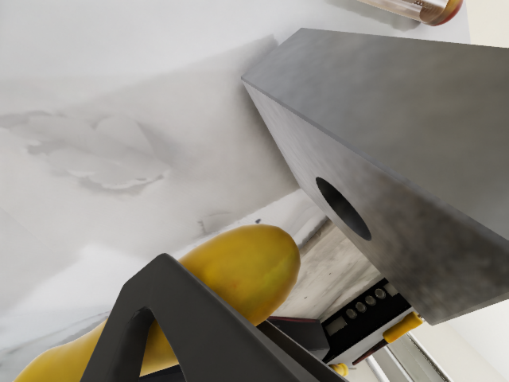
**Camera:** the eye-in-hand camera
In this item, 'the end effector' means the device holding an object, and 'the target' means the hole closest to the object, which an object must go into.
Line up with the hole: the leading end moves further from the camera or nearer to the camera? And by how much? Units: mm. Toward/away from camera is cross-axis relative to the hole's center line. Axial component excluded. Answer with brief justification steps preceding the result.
Leading end at (294, 241), hole at (340, 208)
Gap along the axis ≈ 20.6 mm
Pushed straight in, it lands at (353, 199)
Its miss has a component of 14.8 px nearer to the camera
Scale that way ≈ 0.71 px/mm
Offset = 14.8 / 0.71 = 20.8 mm
So: 20.8 mm further

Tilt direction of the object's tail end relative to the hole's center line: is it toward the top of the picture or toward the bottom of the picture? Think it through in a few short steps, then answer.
Leading end at (294, 241)
50 mm back along its center line: (157, 324)
If it were straight, that would be at (163, 337)
The difference has a component of 14.6 px toward the top of the picture
At about 3.43 px/mm, that's 14.6 / 3.43 = 4.3 mm
Its tail end leans asin(4.3 / 50) = 5° that way, so its leading end points toward the bottom of the picture
So: up

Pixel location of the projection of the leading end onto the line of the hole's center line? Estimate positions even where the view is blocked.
(297, 239)

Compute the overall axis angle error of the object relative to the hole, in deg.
5
